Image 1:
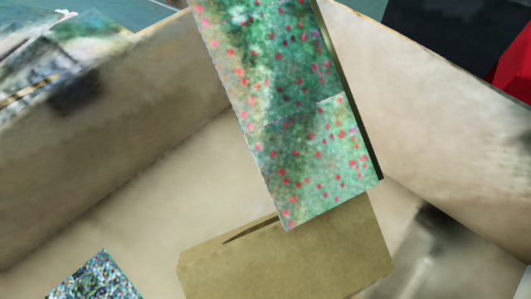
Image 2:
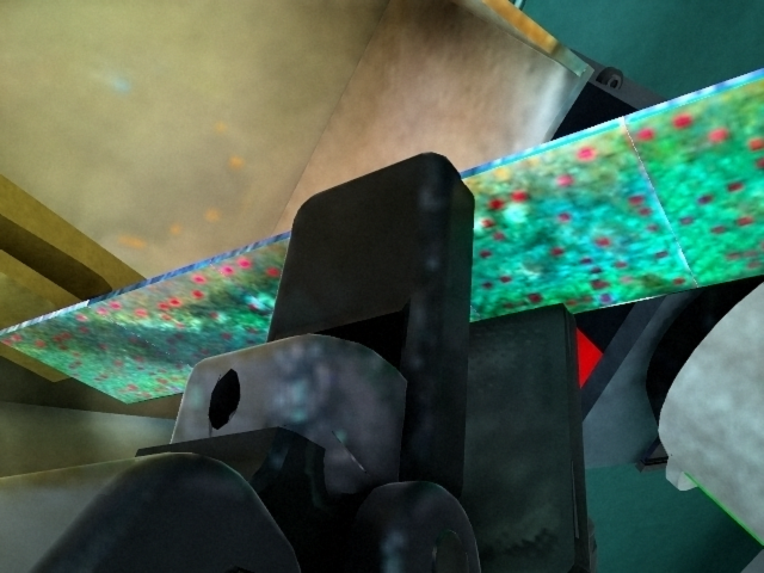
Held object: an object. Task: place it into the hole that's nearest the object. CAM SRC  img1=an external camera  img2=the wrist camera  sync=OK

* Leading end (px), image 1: (336, 203)
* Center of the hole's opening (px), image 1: (274, 219)
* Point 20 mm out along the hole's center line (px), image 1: (253, 163)
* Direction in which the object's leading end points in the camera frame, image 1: [0.39, 0.92, 0.11]
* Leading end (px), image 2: (74, 367)
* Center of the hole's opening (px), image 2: (37, 252)
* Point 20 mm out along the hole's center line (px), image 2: (106, 223)
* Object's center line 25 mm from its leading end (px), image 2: (156, 346)
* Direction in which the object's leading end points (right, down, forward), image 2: [-0.83, 0.22, 0.51]
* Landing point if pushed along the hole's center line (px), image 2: (69, 369)
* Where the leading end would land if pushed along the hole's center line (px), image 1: (338, 208)
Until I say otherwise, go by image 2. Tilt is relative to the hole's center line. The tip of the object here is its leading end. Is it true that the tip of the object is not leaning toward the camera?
Yes
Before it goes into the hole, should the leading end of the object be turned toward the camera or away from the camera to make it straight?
toward
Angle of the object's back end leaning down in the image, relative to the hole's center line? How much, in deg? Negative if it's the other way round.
1
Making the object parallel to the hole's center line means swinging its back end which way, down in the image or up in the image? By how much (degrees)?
1° up
